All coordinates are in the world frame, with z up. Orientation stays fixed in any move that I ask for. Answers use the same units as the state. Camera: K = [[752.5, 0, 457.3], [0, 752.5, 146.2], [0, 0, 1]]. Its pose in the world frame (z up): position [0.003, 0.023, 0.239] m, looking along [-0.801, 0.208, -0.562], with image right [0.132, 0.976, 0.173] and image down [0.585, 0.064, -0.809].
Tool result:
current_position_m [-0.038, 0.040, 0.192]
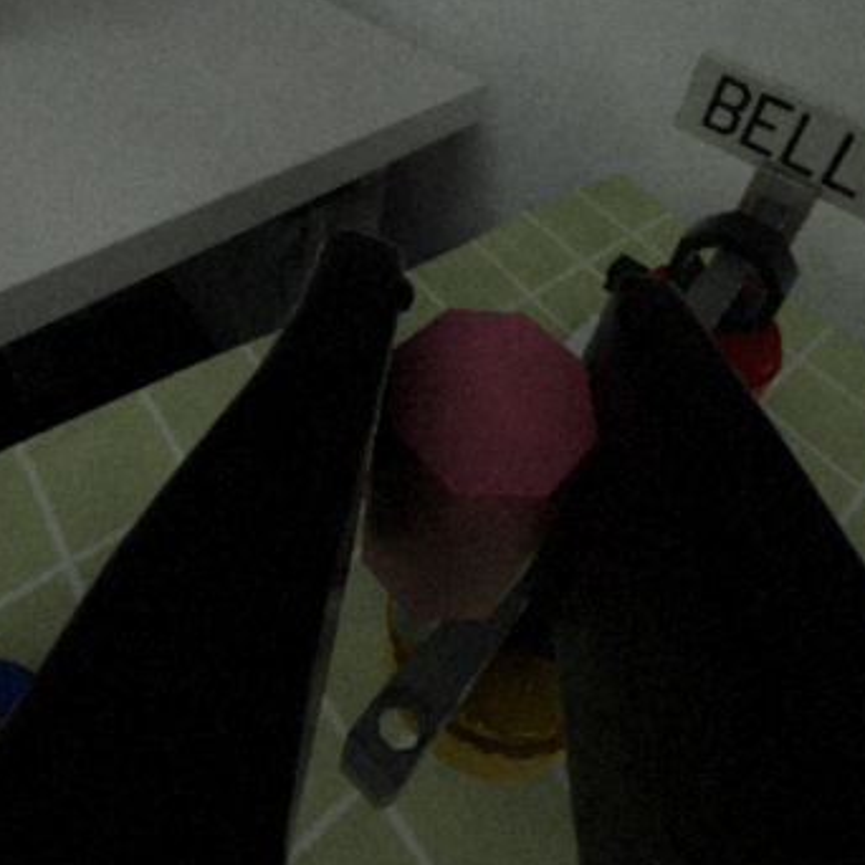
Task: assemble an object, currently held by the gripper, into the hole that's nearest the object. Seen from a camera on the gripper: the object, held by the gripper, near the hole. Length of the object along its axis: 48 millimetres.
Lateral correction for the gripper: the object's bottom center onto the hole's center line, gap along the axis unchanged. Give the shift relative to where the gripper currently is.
[-0.001, 0.003, 0.000]
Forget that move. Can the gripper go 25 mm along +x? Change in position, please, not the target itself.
[0.025, 0.000, 0.000]
